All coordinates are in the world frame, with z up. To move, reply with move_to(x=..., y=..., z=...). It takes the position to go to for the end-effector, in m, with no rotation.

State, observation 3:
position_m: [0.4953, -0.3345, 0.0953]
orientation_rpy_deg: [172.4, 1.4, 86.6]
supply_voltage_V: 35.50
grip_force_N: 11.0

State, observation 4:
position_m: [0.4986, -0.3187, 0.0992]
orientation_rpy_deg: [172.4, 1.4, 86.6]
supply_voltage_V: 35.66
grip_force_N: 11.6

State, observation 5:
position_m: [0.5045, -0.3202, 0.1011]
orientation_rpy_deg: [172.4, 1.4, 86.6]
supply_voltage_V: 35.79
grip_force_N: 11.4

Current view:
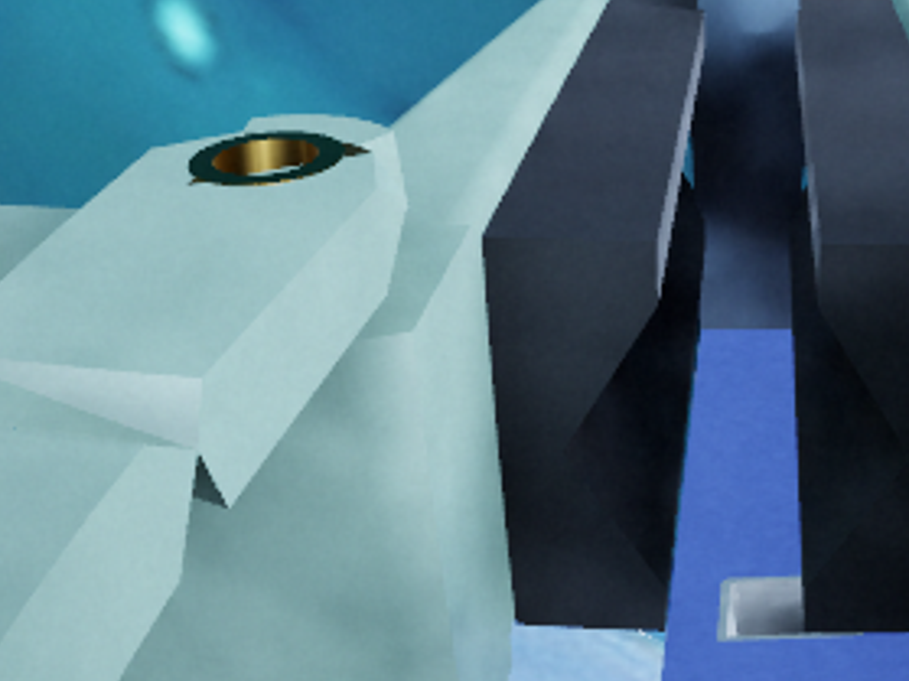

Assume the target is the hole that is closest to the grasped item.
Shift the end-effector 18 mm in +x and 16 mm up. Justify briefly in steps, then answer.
Now at [0.5045, -0.3202, 0.1011]
Move by [0.0180, 0.0000, 0.0160]
x: 0.5045 + 0.0180 = 0.5225
y: -0.3202 + 0.0000 = -0.3202
z: 0.1011 + 0.0160 = 0.1171
=> move_to(x=0.5225, y=-0.3202, z=0.1171)
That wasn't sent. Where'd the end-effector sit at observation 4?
[0.4986, -0.3187, 0.0992]
